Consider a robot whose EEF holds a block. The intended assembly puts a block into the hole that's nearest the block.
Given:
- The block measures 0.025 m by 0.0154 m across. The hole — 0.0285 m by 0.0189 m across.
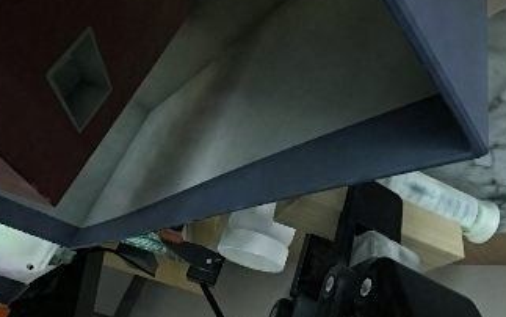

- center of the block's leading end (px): (289, 190)
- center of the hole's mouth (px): (84, 83)
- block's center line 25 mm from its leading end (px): (347, 213)
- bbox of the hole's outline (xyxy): [50, 32, 109, 128]
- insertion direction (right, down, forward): [-0.92, -0.36, -0.16]
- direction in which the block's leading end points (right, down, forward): [-0.86, -0.37, -0.36]
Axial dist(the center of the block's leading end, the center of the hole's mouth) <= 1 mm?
no
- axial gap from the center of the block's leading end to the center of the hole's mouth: 75.1 mm
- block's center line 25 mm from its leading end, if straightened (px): (352, 213)
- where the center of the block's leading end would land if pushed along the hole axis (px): (74, 111)
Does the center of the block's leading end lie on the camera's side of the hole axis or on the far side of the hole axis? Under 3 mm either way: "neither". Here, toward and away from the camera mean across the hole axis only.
neither
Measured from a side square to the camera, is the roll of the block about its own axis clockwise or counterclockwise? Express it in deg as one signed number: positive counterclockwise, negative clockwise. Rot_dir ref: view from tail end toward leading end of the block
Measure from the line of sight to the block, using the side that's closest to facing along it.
-32
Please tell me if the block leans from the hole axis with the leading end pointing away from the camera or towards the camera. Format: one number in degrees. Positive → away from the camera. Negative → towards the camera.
-12
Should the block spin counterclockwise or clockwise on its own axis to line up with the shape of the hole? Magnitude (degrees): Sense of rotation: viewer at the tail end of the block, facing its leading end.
8° counterclockwise
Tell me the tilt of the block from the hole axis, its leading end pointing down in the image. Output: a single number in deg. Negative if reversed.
-1
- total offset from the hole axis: 9.8 mm
